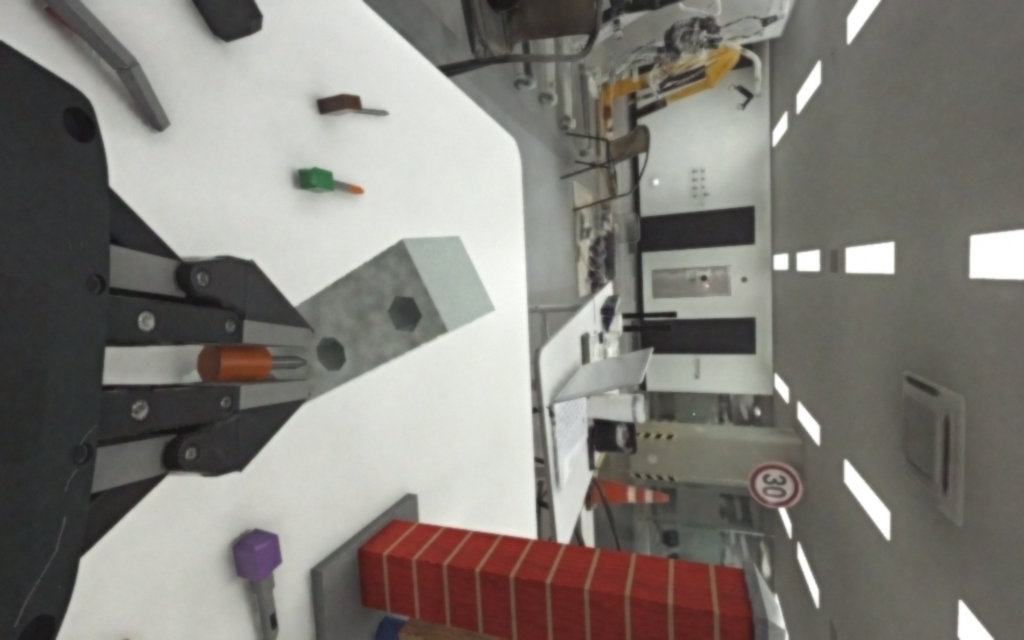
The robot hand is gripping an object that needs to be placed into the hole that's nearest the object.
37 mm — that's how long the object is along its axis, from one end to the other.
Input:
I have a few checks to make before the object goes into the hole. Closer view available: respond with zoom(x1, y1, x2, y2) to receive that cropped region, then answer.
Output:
zoom(180, 250, 370, 440)
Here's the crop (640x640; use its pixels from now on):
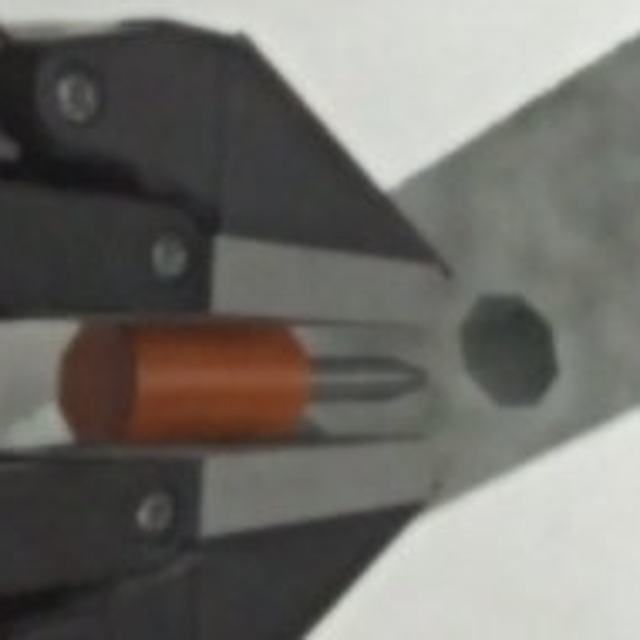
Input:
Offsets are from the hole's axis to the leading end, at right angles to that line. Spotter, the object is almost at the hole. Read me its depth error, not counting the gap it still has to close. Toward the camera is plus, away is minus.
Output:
-9.4 mm
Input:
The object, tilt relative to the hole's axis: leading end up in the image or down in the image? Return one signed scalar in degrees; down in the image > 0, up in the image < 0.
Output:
16
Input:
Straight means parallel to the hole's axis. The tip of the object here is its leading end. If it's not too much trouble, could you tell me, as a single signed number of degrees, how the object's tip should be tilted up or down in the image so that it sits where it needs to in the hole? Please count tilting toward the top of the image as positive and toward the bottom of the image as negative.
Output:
+16°
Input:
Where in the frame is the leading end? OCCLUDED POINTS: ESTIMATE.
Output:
[424, 378]
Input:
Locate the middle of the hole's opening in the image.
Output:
[508, 351]
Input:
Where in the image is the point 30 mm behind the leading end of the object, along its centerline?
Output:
[168, 382]
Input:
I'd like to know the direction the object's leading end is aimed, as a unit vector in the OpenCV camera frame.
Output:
[0.43, 0.07, 0.90]
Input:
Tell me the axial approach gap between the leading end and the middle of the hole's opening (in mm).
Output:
3.8 mm
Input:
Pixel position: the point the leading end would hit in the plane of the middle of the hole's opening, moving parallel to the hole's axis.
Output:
[448, 369]
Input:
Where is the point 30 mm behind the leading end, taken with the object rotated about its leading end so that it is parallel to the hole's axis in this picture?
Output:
[194, 461]
